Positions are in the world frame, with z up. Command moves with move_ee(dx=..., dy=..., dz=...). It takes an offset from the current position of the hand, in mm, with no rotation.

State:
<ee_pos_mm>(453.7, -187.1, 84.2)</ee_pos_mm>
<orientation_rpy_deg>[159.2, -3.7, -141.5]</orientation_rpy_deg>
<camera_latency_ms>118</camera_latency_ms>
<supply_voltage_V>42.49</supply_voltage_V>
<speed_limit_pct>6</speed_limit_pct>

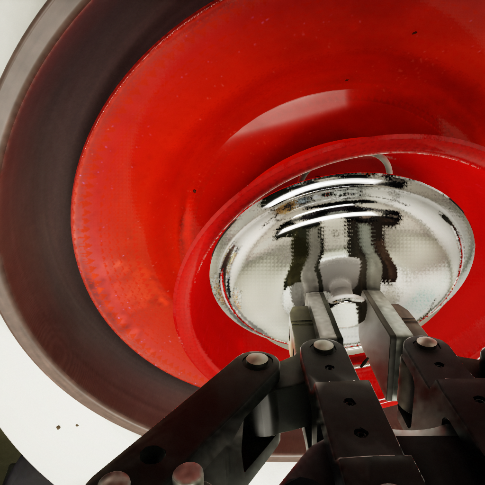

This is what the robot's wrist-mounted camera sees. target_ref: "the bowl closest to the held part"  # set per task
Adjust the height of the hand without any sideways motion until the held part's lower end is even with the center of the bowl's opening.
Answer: move_ee(dx=0.0, dy=0.0, dz=-8.8)
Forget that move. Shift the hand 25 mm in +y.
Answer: move_ee(dx=0.0, dy=25.0, dz=0.0)
